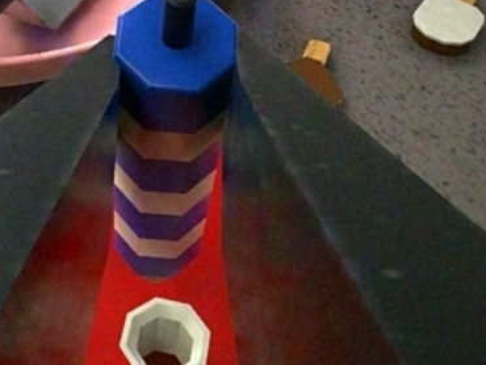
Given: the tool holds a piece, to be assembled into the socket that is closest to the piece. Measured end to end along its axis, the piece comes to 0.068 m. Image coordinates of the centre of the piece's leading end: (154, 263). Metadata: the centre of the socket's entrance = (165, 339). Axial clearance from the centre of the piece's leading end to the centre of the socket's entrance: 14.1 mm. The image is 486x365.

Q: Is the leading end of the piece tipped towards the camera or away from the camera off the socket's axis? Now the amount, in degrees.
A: Away, 14.7°
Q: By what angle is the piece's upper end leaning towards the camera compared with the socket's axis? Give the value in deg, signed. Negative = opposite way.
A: 14.7
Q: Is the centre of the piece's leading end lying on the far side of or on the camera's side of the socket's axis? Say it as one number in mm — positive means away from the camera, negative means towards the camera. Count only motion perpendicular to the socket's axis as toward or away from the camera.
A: 3.8
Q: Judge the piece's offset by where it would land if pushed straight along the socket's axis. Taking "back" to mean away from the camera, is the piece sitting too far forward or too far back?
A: too far back
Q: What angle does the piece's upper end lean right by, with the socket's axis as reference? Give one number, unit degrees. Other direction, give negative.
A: 0.0
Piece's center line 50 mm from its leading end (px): (171, 96)
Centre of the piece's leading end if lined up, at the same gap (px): (172, 288)
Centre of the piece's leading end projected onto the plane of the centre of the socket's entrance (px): (148, 314)
